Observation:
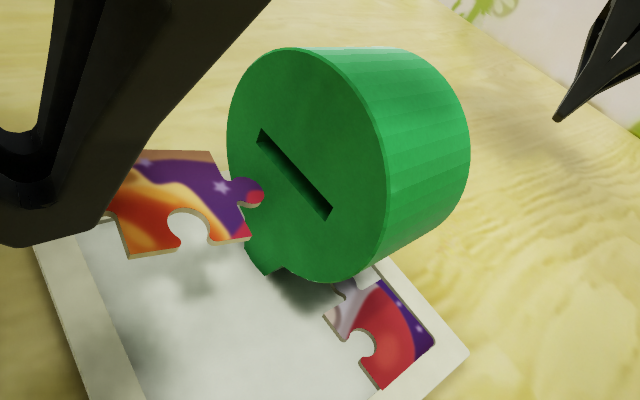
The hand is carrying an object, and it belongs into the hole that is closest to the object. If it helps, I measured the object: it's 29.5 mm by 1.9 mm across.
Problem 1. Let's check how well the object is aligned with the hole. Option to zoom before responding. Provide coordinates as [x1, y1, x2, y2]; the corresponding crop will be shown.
[80, 20, 460, 400]
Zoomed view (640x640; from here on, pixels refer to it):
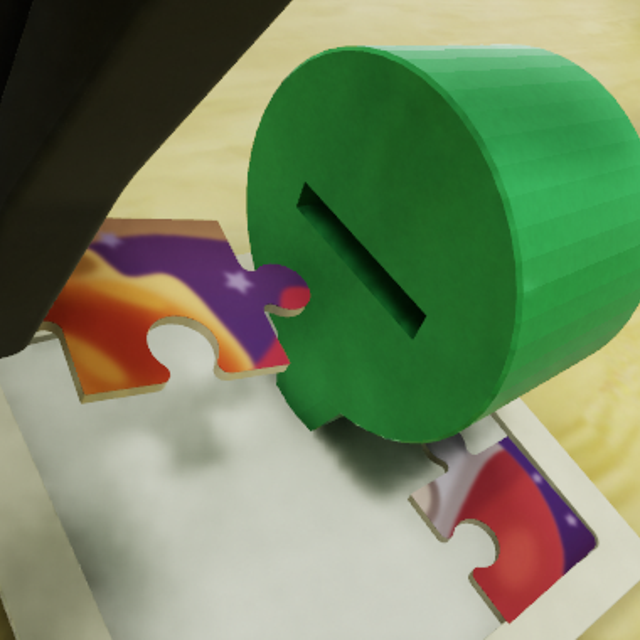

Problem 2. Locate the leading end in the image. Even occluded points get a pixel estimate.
[304, 288]

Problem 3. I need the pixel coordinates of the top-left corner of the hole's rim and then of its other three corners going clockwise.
[305, 181], [426, 315], [412, 340], [296, 207]

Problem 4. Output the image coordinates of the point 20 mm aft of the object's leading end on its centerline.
[193, 295]

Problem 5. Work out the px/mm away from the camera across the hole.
3.8

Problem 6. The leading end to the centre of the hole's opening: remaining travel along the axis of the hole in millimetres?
7 mm

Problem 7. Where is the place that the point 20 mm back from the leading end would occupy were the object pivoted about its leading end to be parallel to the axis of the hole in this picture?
[197, 320]

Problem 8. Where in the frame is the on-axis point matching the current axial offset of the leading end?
[325, 266]

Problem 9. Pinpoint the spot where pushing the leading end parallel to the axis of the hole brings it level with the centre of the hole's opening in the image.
[335, 279]

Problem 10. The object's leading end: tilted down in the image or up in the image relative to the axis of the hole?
down

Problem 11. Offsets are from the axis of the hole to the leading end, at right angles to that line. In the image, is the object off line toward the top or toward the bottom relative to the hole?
Toward the bottom

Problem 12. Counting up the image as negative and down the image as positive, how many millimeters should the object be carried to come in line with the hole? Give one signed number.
-3 mm

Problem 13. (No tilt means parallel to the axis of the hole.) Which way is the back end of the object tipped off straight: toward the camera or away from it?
The back end is tipped toward the camera.

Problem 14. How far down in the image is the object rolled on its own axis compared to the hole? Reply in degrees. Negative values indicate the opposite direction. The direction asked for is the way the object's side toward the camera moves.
+5

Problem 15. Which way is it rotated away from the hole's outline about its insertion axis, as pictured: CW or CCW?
CW

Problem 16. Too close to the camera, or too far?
Too far.

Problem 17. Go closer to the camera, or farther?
Closer.
